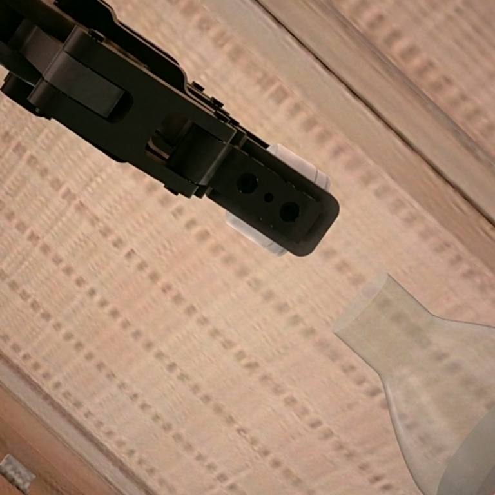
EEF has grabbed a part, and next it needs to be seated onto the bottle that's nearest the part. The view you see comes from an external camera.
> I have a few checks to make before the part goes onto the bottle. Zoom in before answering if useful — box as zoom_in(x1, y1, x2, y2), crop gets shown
zoom_in(250, 120, 470, 340)
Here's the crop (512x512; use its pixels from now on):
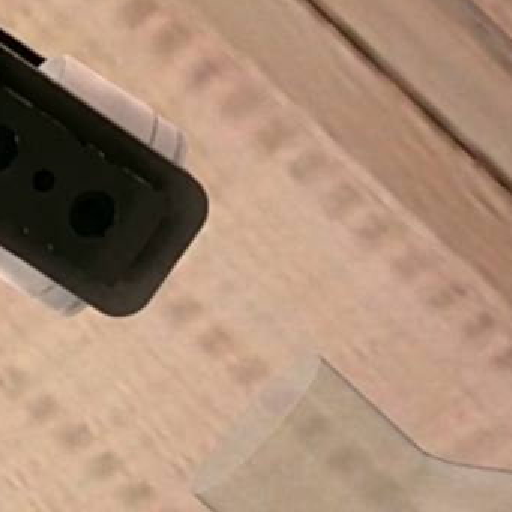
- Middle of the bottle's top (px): (255, 423)
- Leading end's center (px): (123, 225)
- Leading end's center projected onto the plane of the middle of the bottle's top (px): (285, 375)
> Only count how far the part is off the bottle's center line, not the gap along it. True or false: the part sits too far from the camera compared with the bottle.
True
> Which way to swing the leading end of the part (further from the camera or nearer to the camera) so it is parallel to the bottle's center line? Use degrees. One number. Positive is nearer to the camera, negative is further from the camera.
6
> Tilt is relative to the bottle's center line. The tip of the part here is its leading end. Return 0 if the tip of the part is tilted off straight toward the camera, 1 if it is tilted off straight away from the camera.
1
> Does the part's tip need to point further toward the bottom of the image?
Yes
